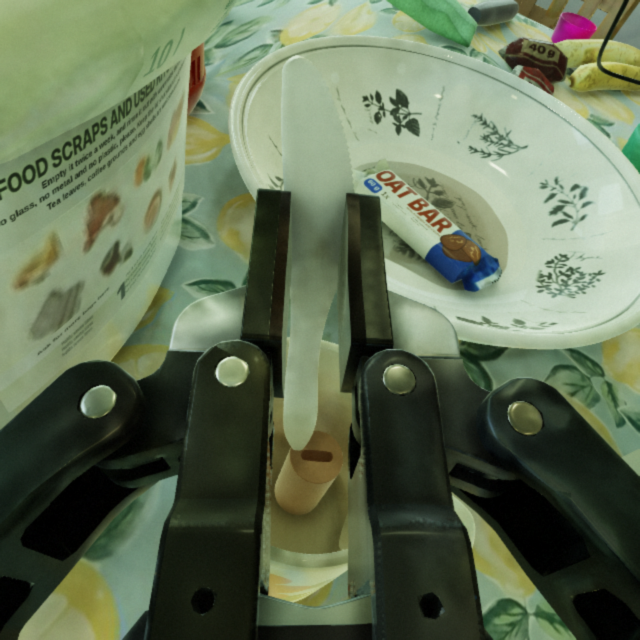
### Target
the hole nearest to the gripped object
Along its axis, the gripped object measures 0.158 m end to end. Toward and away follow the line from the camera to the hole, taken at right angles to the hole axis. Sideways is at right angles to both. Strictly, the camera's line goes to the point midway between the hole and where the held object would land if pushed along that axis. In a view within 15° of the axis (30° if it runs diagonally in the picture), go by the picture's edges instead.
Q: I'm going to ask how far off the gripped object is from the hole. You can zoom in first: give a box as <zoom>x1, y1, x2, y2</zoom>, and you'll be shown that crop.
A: <zoom>240, 380, 360, 500</zoom>
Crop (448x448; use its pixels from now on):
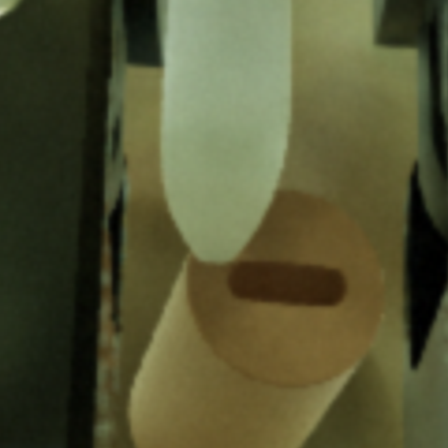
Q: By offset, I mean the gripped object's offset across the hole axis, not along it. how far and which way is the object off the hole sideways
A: 9 mm left
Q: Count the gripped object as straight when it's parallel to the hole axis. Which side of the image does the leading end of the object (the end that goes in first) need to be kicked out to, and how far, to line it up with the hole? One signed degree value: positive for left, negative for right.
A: 8°
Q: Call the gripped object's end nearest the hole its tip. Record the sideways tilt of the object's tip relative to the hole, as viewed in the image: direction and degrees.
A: Right, 8°
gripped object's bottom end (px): (215, 257)
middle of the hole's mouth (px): (287, 283)
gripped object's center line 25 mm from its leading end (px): (221, 158)
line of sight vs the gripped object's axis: 23°
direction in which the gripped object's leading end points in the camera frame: [-0.06, 0.61, 0.79]
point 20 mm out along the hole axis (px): (326, 213)
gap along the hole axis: 4 mm
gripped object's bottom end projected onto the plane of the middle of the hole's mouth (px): (208, 272)
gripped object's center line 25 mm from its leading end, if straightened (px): (258, 163)
